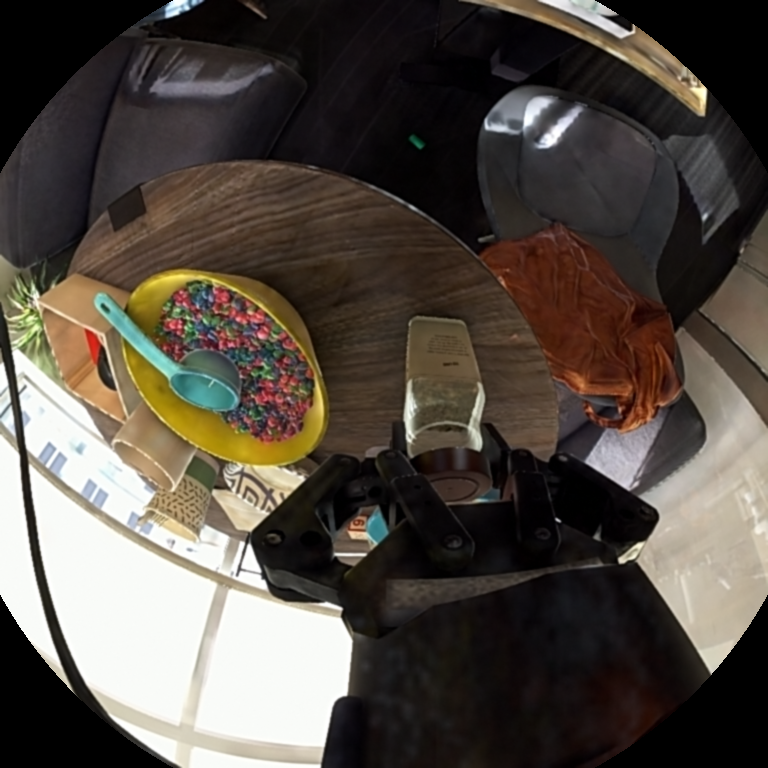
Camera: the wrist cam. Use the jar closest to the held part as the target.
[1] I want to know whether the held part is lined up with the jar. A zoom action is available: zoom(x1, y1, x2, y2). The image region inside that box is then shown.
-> zoom(320, 360, 480, 520)
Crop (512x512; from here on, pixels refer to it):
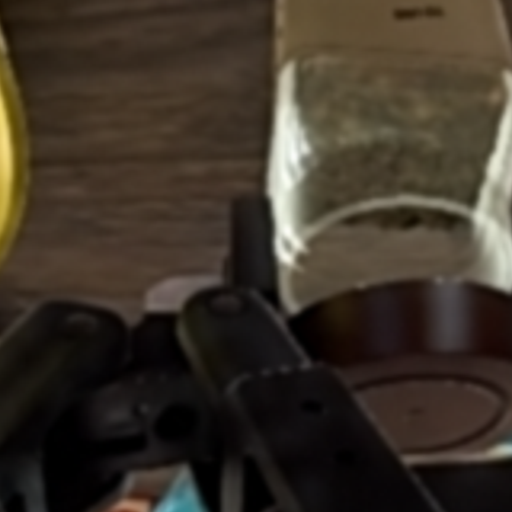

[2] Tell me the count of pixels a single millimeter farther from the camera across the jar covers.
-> 3.9

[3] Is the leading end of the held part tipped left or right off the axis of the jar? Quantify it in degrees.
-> 2° left

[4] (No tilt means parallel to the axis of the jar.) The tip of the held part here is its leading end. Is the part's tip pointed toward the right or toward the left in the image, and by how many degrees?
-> Toward the left, 2°

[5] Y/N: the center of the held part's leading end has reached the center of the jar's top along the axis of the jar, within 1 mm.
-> no

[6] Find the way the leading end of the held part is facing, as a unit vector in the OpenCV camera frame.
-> [0.04, -0.71, 0.70]

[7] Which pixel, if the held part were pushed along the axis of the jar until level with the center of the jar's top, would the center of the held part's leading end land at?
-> (402, 317)

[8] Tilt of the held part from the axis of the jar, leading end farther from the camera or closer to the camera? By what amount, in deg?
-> 6° closer

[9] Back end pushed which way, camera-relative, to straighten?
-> Toward the camera.

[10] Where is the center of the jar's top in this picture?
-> (398, 280)

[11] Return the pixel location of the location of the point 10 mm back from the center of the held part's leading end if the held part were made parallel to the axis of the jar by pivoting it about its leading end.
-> (407, 402)

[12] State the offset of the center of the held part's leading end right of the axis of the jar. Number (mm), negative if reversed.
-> 0.3

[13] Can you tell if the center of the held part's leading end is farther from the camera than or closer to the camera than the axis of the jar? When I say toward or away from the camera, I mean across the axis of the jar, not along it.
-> farther

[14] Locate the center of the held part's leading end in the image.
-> (404, 350)

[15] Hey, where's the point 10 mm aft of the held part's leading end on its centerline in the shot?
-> (409, 405)

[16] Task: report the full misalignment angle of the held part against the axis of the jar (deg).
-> 7
